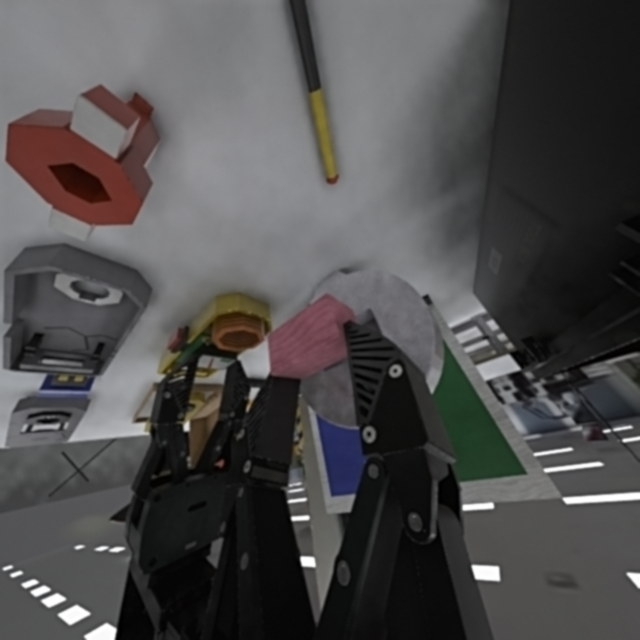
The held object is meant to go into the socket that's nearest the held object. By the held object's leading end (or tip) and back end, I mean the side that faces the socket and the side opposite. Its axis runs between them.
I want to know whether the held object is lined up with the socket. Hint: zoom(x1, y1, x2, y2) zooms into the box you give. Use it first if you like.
zoom(280, 260, 420, 400)
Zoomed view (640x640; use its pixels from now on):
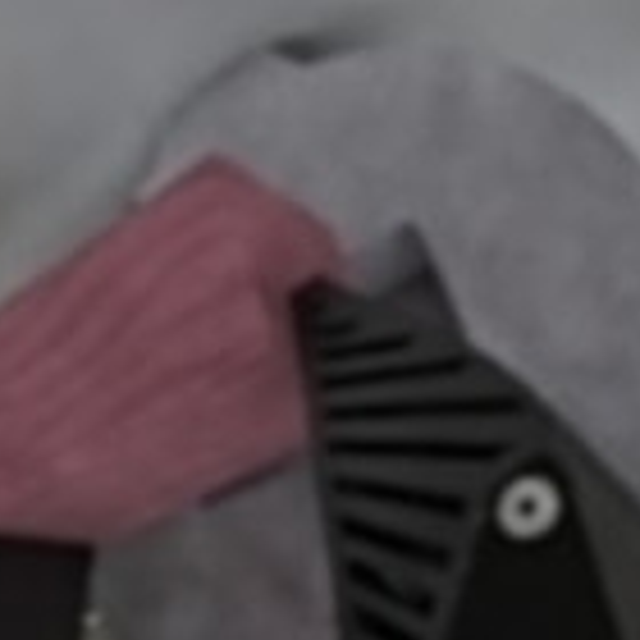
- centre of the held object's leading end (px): [213, 389]
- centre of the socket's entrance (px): [304, 368]
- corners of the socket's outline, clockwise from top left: [165, 363], [414, 216], [485, 375], [200, 512]
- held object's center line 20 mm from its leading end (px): [138, 364]
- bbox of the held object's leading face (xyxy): [73, 221, 400, 546]
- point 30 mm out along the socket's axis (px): [215, 329]
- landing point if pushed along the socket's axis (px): [295, 418]

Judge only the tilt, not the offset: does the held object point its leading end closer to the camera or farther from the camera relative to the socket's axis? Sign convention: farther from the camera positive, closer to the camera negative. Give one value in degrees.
-0.1

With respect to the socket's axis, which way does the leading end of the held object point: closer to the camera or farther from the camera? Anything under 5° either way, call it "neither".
neither

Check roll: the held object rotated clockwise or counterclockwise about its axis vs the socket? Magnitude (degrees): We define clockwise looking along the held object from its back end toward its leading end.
0.2° clockwise
